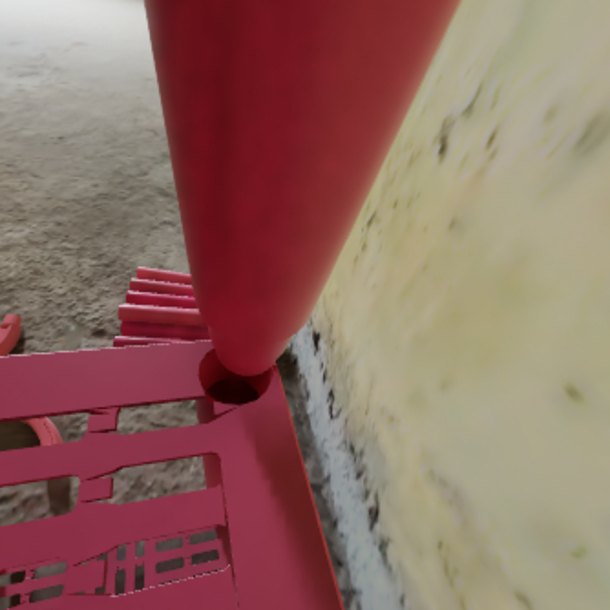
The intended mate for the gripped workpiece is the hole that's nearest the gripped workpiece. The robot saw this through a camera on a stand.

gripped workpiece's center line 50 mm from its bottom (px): (273, 160)
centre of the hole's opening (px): (235, 372)
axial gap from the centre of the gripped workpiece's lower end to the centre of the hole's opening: 7 mm
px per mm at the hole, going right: 3.4
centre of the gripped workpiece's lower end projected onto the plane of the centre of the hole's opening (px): (245, 360)
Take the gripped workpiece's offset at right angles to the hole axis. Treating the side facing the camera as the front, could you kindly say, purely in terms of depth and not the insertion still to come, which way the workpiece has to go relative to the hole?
Toward the front
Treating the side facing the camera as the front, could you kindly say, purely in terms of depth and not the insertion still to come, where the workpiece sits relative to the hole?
Behind it
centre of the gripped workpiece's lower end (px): (247, 346)
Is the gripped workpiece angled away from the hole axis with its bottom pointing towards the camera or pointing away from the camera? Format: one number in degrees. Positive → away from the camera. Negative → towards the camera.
10
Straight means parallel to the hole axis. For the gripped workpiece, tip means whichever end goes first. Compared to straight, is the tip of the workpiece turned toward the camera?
No
